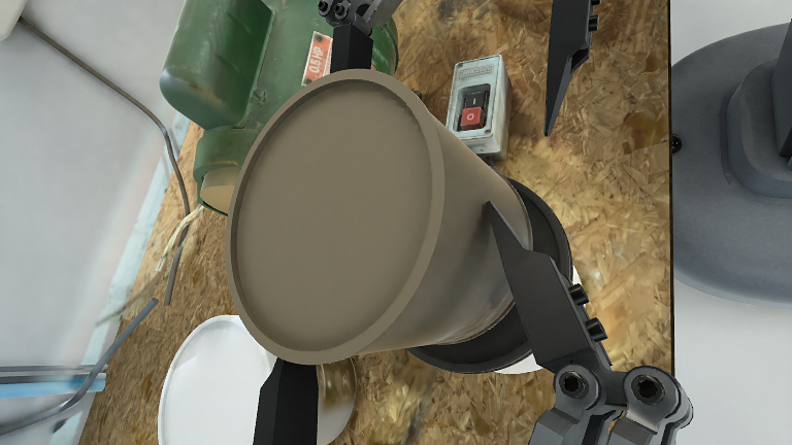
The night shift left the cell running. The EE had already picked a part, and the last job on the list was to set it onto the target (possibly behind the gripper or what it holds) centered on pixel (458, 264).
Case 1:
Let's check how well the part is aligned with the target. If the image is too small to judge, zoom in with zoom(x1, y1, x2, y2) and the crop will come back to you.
zoom(280, 85, 640, 445)
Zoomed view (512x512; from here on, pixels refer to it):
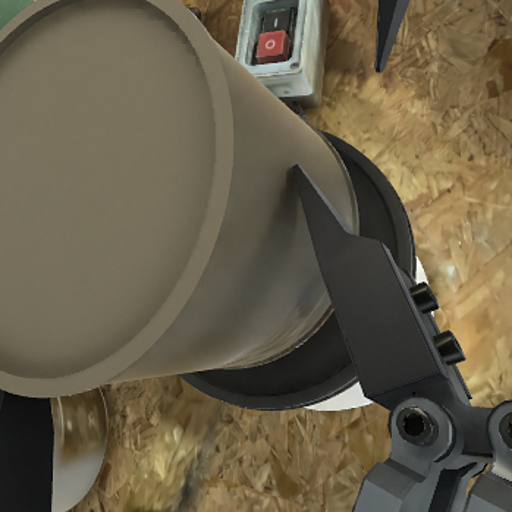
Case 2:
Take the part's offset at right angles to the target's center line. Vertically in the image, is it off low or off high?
High
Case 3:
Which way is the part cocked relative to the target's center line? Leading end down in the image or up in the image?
up
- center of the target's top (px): [253, 254]
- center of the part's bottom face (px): [221, 229]
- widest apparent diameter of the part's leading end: 269 px
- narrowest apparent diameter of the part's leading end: 238 px
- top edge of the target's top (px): [246, 135]
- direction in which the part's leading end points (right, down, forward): [0.56, 0.20, 0.80]
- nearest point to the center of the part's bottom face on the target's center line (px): [238, 244]
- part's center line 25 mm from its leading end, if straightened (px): [194, 212]
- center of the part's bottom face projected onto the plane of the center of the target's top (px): [237, 239]
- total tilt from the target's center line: 7.5°
